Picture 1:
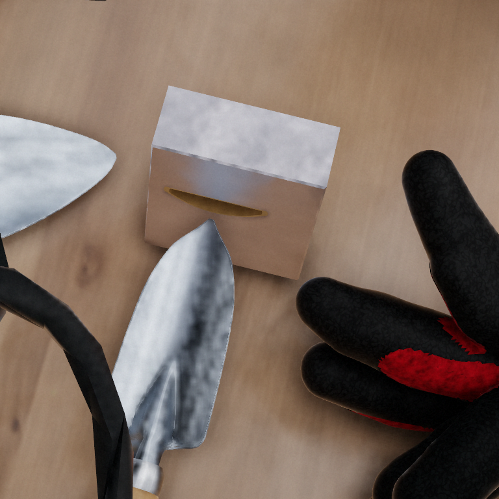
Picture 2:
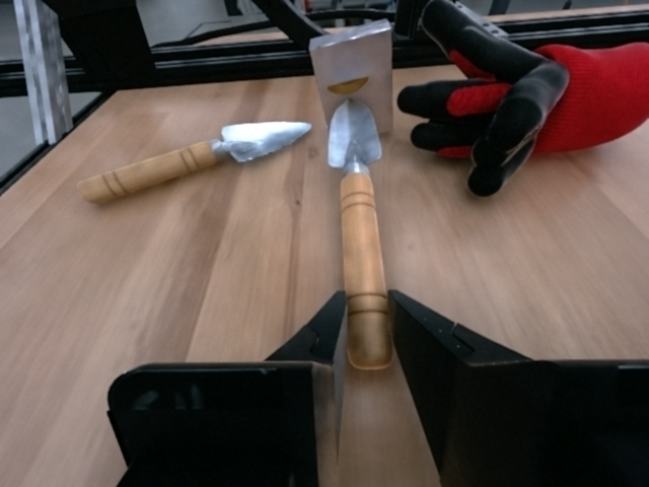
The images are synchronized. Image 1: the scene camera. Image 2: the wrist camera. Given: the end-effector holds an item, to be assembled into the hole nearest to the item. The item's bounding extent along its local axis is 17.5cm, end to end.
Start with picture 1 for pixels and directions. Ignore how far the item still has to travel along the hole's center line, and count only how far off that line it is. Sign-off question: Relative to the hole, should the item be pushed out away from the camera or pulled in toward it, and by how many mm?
In toward the camera, 6.4 mm

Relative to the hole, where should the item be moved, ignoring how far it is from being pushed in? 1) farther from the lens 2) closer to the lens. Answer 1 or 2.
2

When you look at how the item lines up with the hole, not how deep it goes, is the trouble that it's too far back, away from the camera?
Yes

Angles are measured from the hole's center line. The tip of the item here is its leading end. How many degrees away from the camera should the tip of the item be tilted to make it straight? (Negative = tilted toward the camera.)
7°
